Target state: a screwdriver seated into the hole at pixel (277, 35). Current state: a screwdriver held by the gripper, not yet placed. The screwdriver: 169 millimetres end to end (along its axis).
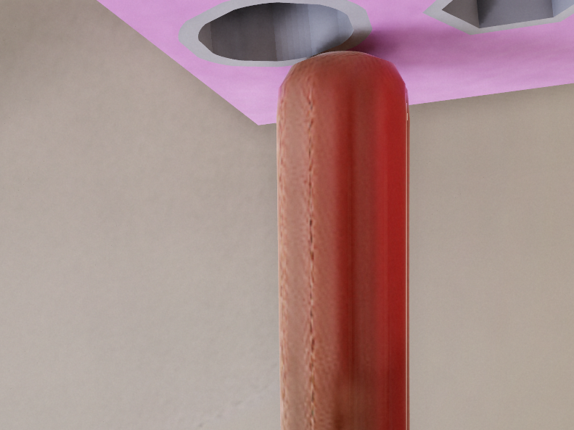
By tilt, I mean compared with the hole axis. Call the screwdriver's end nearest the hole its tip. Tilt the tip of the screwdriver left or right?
Left

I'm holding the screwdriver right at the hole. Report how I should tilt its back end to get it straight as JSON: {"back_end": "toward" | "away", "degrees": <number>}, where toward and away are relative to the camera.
{"back_end": "toward", "degrees": 6}

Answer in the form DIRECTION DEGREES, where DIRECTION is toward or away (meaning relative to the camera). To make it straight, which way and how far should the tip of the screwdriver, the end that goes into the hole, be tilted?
away 6

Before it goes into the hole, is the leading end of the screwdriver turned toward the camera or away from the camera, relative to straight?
toward

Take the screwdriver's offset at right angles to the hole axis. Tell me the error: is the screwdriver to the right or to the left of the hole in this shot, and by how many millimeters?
To the right, 8 millimeters

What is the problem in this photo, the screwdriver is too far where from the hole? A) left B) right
B

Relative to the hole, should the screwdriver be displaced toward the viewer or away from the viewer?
Toward the viewer
